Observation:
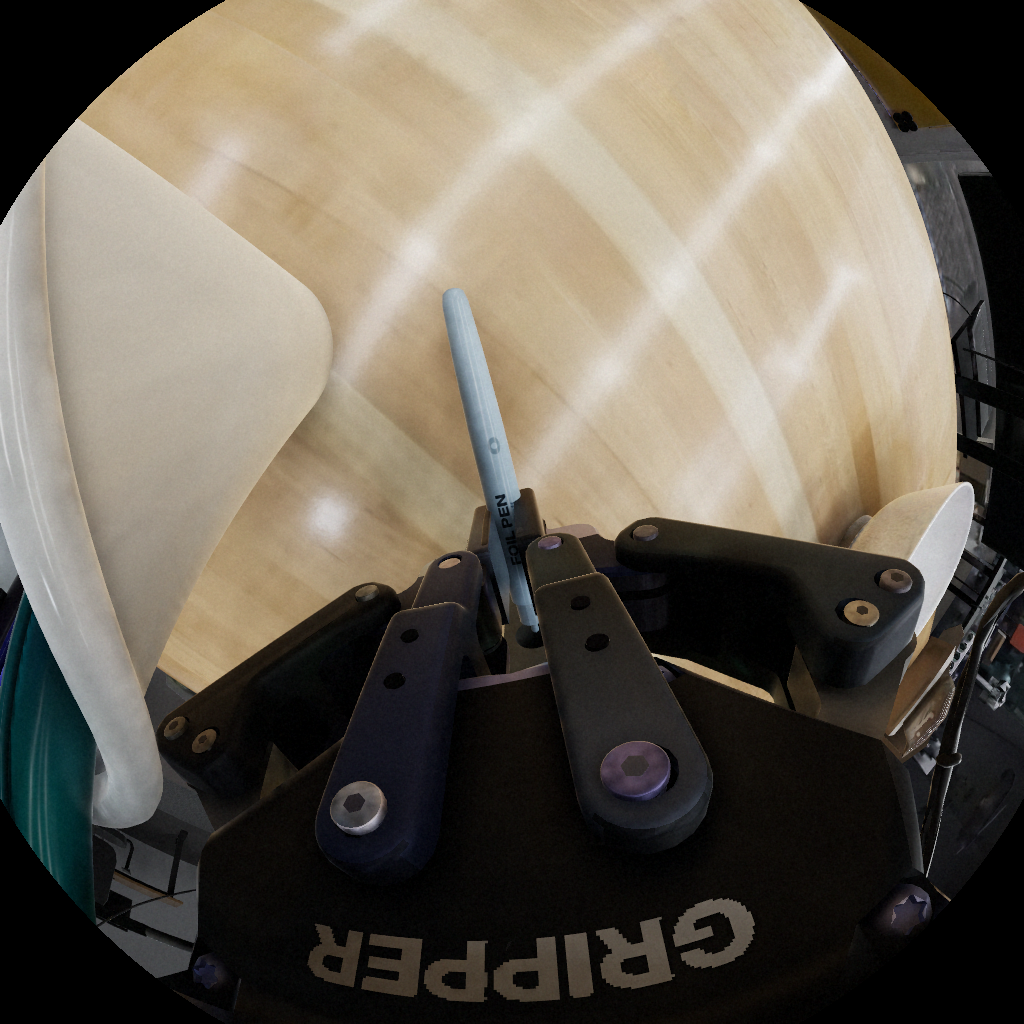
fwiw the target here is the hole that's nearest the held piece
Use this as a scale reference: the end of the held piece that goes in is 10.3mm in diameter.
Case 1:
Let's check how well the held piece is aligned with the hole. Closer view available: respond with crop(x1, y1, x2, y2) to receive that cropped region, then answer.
crop(460, 550, 620, 710)
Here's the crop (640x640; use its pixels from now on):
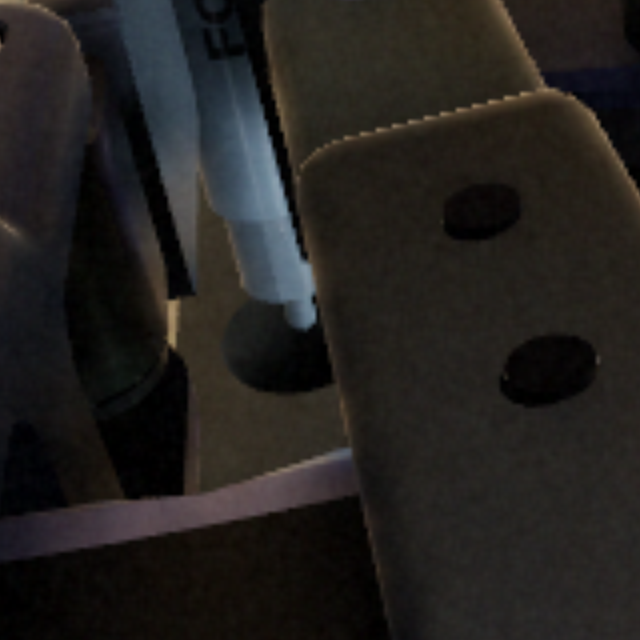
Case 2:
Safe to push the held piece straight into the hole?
Not yet. Tilt the held piece's back end 8° nearer to the camera, pivoting on its leading end. Shift the held piece 3.6 mm further from the camera. Then slide it straight in.
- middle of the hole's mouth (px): (300, 334)
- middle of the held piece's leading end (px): (303, 326)
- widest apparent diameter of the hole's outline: 161 px
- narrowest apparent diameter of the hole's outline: 112 px
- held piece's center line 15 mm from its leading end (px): (268, 183)
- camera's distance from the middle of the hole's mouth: 14.7 cm
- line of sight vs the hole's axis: 45°
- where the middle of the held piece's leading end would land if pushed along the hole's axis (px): (313, 360)
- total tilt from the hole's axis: 8°
